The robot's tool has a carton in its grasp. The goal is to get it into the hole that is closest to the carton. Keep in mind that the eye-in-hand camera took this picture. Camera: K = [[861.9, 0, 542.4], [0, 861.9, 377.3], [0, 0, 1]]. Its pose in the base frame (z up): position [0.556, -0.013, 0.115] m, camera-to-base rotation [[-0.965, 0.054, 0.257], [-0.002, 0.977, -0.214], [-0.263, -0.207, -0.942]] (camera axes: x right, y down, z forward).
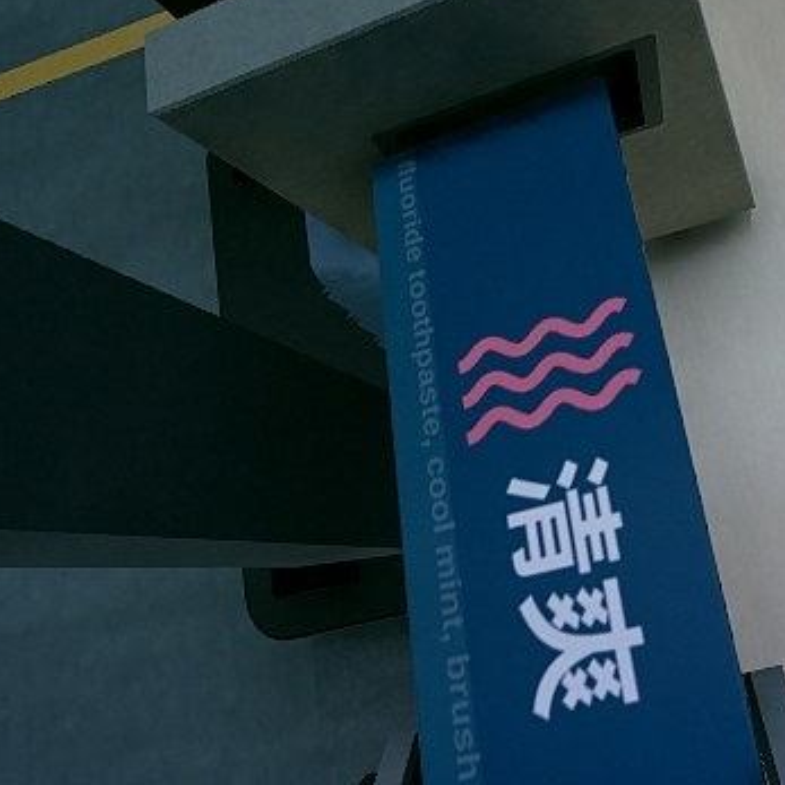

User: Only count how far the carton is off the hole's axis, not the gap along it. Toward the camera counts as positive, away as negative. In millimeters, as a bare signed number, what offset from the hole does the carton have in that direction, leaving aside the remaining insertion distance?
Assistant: -2
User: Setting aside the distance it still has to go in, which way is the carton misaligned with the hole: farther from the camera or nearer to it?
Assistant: Farther
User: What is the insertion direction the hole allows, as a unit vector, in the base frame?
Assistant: [0.17, -0.98, 0.00]
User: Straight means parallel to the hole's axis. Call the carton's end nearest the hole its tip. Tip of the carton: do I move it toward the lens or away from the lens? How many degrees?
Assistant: Toward the lens, 9.5°
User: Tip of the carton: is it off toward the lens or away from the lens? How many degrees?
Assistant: Away from the lens, 9.5°
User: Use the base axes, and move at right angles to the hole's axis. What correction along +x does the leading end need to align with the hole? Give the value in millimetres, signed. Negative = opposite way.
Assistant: -6
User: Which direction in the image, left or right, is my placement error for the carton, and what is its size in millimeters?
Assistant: Left, 6 mm
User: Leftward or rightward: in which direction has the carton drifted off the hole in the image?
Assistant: Leftward
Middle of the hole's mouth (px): (522, 129)
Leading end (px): (499, 161)
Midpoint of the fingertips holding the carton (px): (598, 751)
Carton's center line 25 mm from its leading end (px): (513, 258)
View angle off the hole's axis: 59.2°
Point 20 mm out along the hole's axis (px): (537, 213)
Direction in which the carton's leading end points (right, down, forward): [-0.13, -0.90, 0.41]
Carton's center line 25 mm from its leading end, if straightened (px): (517, 267)
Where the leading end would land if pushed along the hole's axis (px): (495, 139)
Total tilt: 9.6°
